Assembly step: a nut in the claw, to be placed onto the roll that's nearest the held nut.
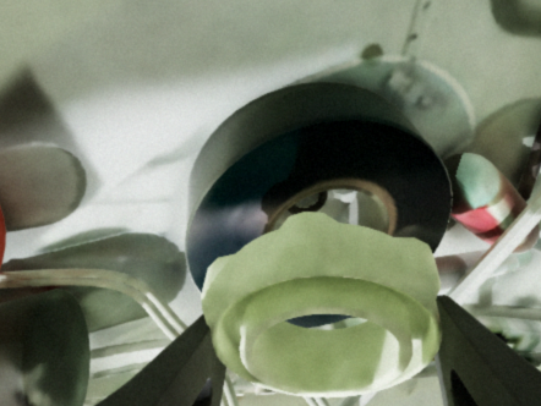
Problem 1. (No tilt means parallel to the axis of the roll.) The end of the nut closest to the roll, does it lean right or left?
It leans right.
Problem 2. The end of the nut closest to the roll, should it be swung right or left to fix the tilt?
It should be swung left.
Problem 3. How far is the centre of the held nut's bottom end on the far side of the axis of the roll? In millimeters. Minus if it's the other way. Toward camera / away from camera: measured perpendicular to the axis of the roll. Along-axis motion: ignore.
-5.6
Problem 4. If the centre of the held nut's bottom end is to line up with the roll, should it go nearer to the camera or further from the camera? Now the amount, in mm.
Further, 5.6 mm
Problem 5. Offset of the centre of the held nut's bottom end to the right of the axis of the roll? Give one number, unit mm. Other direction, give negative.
-4.9
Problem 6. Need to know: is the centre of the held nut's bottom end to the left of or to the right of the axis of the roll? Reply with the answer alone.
Left
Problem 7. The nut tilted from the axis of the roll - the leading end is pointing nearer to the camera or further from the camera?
Nearer
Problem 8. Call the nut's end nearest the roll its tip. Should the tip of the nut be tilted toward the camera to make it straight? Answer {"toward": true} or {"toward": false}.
{"toward": false}
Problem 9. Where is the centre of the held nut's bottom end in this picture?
[325, 292]
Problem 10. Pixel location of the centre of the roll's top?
[328, 238]
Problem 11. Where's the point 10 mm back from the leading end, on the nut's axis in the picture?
[326, 336]
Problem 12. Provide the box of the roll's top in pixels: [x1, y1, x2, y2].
[185, 118, 453, 330]
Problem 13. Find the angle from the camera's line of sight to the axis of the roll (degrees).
48 deg
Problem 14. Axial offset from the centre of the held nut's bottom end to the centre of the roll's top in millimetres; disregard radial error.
20.3 mm
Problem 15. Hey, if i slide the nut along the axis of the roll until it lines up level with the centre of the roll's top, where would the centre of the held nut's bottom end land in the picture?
[307, 230]
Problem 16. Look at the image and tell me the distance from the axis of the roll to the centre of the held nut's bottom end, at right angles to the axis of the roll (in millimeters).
7.4 mm
